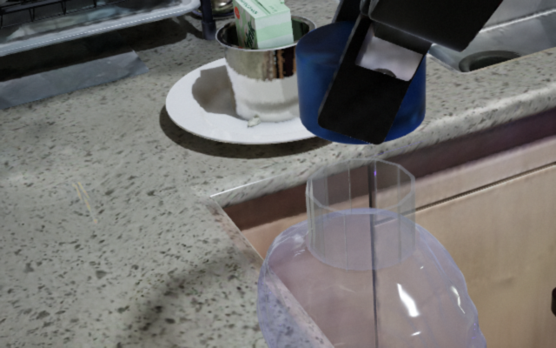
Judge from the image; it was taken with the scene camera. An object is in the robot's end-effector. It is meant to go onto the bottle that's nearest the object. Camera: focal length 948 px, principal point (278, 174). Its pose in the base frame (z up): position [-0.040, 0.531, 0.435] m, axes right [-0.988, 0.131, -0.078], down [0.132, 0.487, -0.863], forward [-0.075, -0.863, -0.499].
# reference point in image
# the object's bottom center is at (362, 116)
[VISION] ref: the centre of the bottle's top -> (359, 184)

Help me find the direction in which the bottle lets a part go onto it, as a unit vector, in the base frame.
[0.00, 0.00, -1.00]
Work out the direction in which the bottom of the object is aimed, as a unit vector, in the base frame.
[0.00, -0.03, -1.00]
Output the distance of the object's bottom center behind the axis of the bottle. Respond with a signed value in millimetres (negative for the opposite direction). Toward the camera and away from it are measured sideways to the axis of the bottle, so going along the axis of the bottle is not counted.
20
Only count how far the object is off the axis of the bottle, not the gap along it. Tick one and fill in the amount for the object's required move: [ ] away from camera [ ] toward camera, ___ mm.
Toward camera, 20 mm
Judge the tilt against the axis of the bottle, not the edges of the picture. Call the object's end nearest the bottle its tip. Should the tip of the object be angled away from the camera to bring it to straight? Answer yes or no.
no
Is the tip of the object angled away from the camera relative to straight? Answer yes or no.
yes
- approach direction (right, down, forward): [0.08, 0.86, 0.50]
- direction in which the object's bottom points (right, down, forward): [0.07, 0.85, 0.52]
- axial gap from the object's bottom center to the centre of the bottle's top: 15 mm
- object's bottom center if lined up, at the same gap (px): (358, 144)
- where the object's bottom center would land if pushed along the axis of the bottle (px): (363, 154)
